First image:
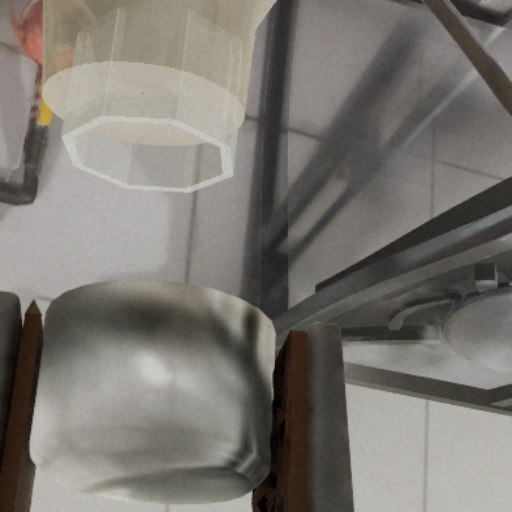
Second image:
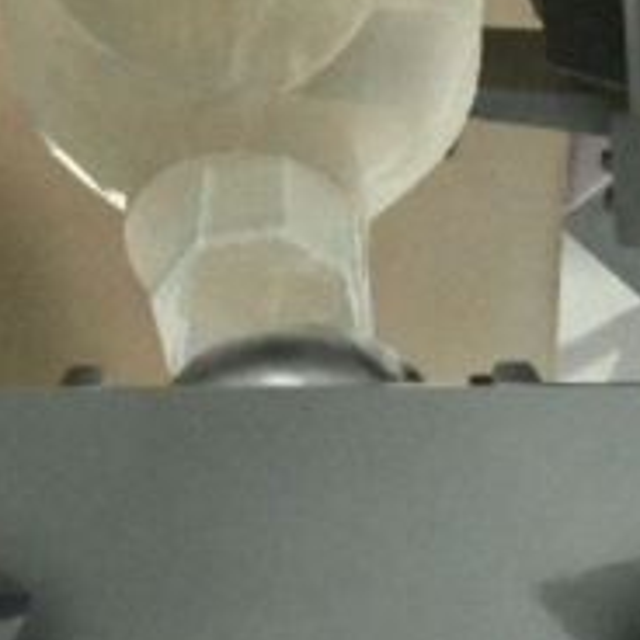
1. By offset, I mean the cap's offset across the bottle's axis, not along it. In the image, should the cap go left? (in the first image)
Yes
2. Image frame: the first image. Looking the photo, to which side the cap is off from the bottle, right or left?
Right
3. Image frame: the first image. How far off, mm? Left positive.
-4 mm
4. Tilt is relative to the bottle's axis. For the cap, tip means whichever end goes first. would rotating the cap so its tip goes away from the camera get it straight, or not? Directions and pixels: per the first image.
no
